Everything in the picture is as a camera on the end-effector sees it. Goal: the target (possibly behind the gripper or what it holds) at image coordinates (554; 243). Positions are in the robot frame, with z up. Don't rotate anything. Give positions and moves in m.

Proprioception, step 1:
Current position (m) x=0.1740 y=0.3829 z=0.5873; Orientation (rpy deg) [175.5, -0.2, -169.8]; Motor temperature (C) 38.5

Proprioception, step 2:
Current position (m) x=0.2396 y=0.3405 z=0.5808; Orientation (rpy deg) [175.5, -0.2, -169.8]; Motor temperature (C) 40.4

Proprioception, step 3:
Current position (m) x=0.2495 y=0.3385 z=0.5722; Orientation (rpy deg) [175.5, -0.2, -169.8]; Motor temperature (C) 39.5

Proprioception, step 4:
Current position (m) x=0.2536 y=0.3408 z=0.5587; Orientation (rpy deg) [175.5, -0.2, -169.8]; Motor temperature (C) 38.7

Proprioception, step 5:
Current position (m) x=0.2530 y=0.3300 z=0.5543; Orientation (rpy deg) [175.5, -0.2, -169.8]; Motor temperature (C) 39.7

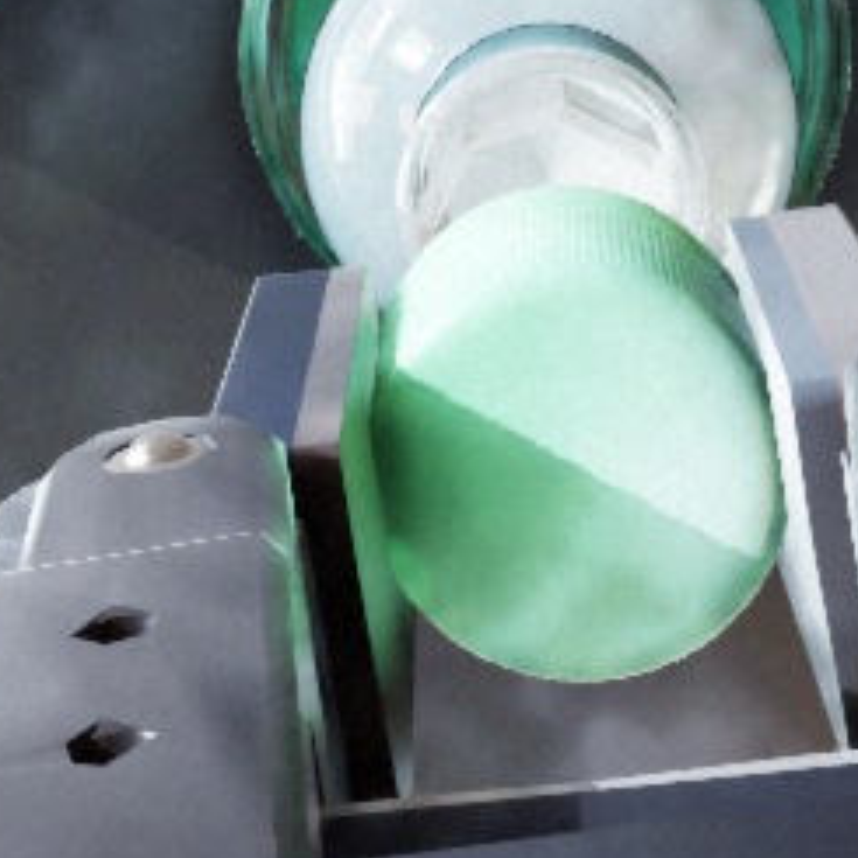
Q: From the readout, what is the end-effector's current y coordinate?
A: 0.3300
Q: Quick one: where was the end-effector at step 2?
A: x=0.2396 y=0.3405 z=0.5808
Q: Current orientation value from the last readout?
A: [175.5, -0.2, -169.8]
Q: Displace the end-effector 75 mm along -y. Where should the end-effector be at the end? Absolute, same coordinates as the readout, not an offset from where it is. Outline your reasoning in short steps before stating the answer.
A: Now at x=0.2530 y=0.3300 z=0.5543
Move by x=0.0000 y=-0.0750 z=0.0000
x: 0.2530 + 0.0000 = 0.2530
y: 0.3300 - 0.0750 = 0.2550
z: 0.5543 + 0.0000 = 0.5543
So: x=0.2530 y=0.2550 z=0.5543
